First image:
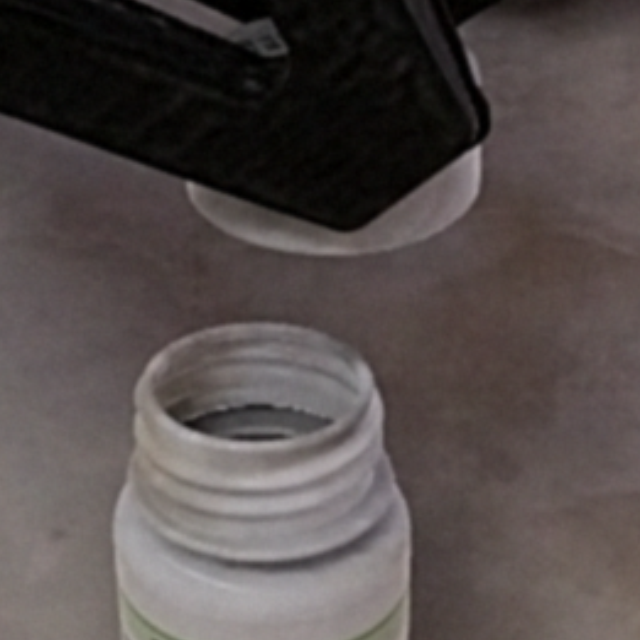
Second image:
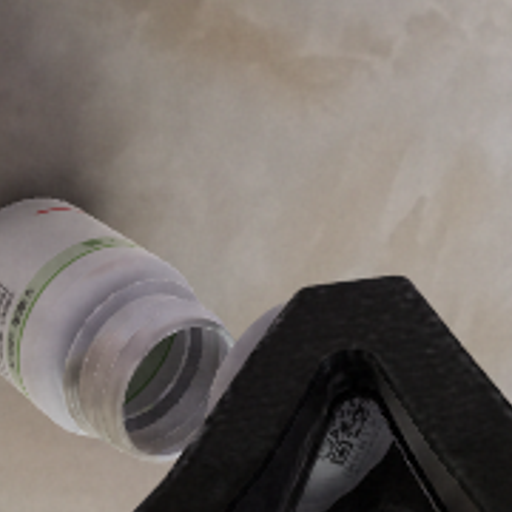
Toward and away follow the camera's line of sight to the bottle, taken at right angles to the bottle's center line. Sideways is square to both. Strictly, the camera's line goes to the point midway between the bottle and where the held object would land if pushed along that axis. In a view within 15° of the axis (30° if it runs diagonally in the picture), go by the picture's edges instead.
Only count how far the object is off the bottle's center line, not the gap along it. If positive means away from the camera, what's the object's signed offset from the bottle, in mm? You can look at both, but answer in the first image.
+5.5 mm

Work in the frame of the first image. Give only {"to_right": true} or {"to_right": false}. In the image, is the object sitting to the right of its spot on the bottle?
{"to_right": true}

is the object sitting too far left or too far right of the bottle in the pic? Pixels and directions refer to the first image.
too far right

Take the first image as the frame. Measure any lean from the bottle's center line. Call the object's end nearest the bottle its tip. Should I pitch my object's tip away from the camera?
No.

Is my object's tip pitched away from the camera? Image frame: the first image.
Yes.
